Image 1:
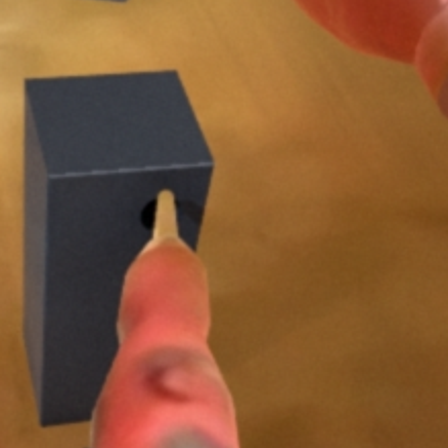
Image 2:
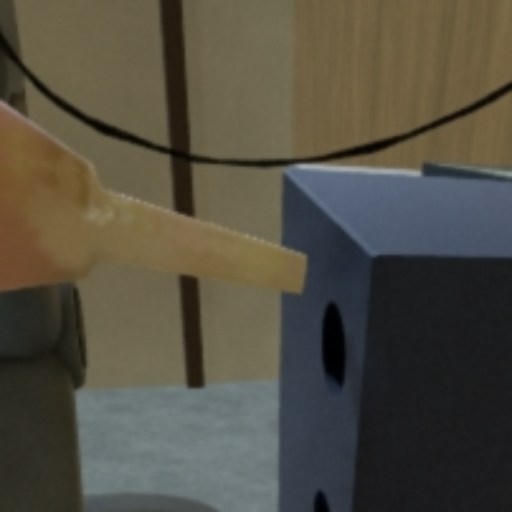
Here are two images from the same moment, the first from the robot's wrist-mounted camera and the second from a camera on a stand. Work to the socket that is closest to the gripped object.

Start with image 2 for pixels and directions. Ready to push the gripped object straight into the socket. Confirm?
No. Swing the gripped object's tail end 12° down in the image and 11° closer to the camera, pivoting on its leading end. Move the gripped object 7.2 mm down in the image and 1.9 mm farther from the camera. Then push it straight in.
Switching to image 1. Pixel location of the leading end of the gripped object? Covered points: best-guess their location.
[165, 197]
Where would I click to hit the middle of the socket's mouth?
[160, 214]
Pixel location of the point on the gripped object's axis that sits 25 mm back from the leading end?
[167, 278]
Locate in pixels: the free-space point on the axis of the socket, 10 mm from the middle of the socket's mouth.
[172, 249]
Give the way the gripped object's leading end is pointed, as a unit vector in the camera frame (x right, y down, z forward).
[0.03, -0.71, 0.71]
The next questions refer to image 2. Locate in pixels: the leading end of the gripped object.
[304, 274]
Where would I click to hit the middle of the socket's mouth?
[333, 350]
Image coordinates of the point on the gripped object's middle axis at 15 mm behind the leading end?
[138, 239]
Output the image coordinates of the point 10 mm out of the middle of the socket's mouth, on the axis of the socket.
[233, 353]
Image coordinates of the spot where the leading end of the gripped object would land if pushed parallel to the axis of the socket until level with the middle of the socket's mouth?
[335, 274]
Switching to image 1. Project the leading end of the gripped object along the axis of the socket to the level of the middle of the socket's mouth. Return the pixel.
[162, 187]
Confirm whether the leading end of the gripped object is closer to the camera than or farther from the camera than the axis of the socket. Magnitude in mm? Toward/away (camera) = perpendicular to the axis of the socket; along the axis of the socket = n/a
7.1 mm closer
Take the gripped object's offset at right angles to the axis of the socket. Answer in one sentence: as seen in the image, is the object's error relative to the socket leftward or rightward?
Its error is rightward.
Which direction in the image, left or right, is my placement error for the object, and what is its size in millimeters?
Right, 2.0 mm
